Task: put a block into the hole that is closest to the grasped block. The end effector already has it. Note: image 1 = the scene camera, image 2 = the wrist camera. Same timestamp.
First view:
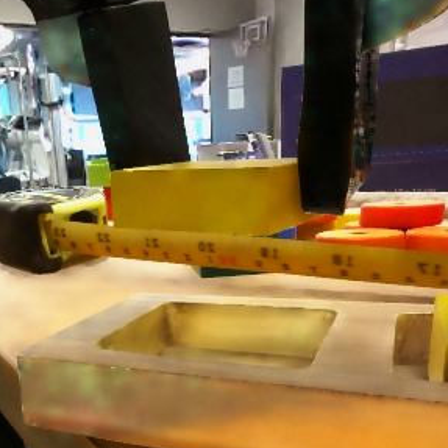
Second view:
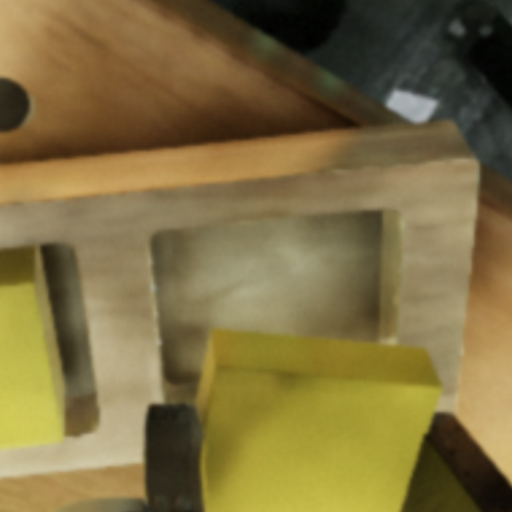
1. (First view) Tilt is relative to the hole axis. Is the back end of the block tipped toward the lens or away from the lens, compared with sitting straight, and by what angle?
Toward the lens, 3°

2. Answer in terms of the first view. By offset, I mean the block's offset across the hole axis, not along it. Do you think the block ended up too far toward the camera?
No

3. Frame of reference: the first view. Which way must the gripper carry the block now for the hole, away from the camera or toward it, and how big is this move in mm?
Toward the camera, 2 mm.
